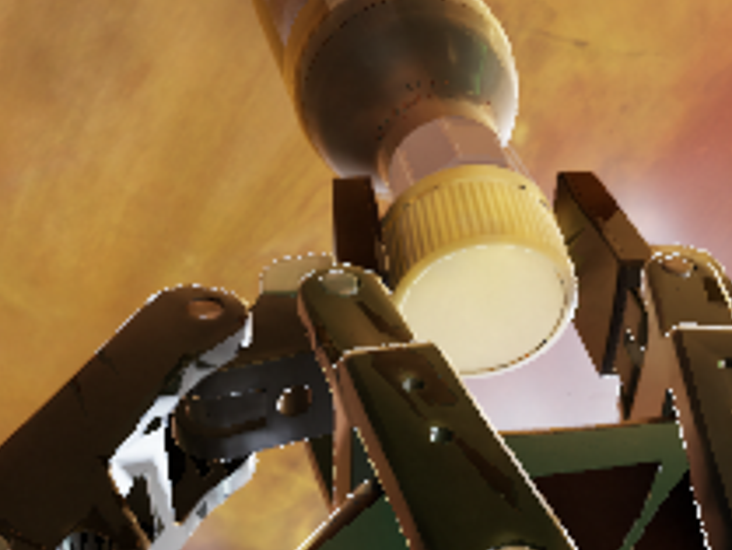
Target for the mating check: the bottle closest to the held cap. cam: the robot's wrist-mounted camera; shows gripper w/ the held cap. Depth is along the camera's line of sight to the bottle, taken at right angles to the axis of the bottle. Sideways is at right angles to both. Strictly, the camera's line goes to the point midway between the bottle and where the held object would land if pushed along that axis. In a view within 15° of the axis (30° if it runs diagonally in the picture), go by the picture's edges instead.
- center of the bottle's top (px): [473, 215]
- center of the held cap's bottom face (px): [465, 241]
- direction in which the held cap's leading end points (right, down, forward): [-0.02, -0.51, 0.86]
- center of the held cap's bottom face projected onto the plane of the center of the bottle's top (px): [453, 215]
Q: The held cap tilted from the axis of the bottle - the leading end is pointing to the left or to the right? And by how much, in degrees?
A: right, 7°
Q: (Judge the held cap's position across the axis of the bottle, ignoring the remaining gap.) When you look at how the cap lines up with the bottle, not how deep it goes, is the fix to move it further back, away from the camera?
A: Yes
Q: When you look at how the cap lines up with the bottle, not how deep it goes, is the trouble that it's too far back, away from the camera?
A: No
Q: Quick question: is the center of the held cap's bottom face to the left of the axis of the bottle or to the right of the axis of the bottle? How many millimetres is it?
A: left, 3 mm
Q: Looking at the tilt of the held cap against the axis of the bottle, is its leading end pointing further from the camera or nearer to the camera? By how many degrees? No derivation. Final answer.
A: 0°
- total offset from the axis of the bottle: 4 mm
